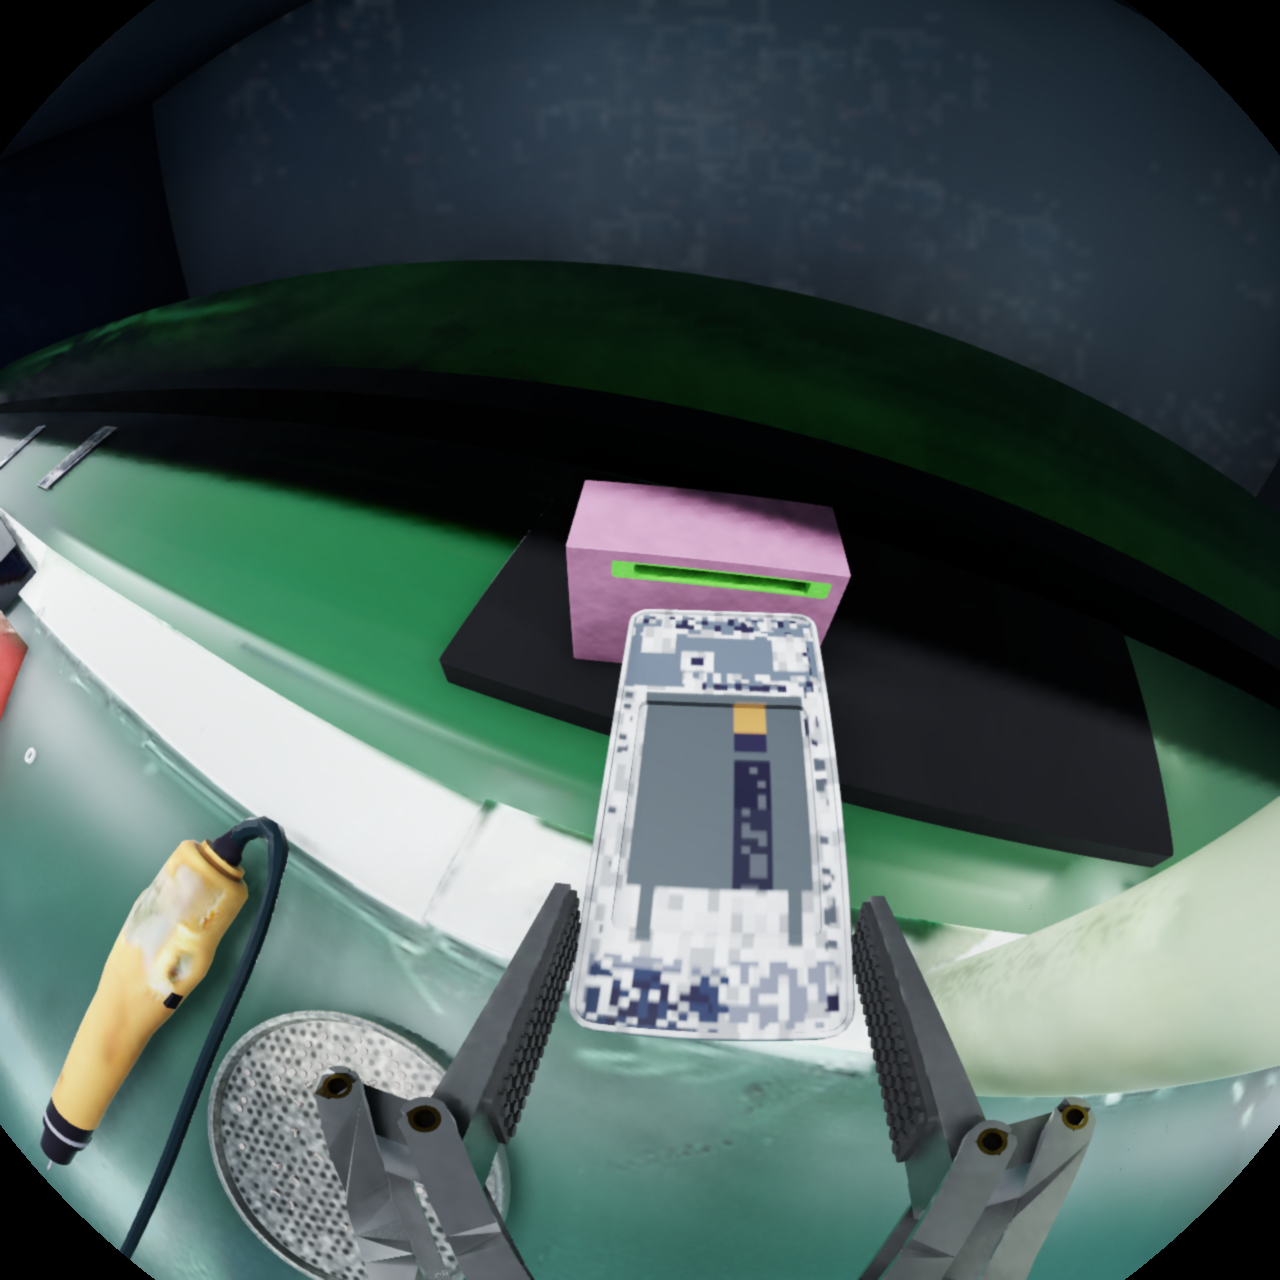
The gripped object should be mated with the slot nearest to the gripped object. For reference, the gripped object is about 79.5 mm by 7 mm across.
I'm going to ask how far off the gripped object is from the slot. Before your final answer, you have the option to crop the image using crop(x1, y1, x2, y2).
crop(220, 370, 1010, 1160)
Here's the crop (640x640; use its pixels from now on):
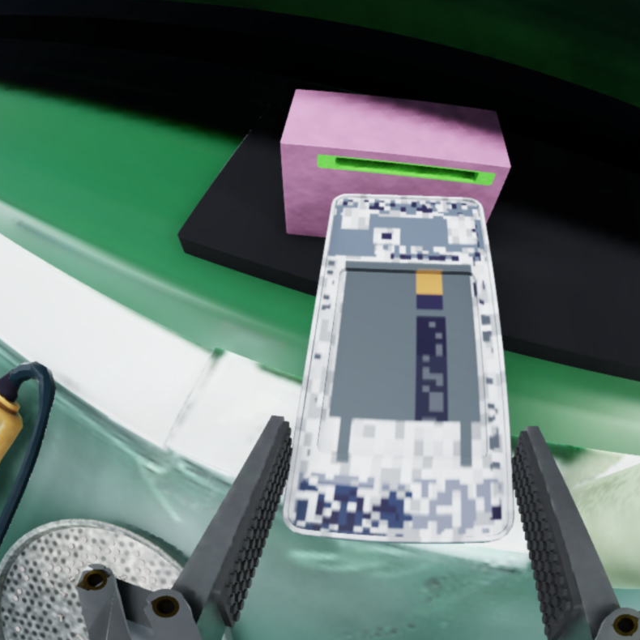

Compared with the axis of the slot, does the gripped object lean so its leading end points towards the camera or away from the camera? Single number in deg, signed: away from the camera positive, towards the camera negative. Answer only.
4

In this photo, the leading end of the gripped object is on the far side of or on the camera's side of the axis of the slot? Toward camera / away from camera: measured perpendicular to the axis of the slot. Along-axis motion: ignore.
far side

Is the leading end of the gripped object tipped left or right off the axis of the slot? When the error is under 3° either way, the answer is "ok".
ok

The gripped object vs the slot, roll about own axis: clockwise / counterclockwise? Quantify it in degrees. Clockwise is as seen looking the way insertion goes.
counterclockwise, 6°

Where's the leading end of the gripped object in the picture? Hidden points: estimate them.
(407, 199)

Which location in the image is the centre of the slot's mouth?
(407, 169)

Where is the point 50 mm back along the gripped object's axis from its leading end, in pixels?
(407, 274)

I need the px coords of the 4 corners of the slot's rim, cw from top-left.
(335, 157), (478, 172), (475, 182), (335, 167)

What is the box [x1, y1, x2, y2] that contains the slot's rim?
[335, 157, 478, 182]

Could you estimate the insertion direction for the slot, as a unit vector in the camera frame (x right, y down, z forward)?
[0.09, -0.76, 0.64]

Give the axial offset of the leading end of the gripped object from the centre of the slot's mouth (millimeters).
19 mm

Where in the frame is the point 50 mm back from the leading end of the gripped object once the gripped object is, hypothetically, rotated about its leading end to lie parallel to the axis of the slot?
(408, 278)

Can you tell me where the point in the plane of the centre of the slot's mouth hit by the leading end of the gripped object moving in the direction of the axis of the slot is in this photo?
(407, 174)
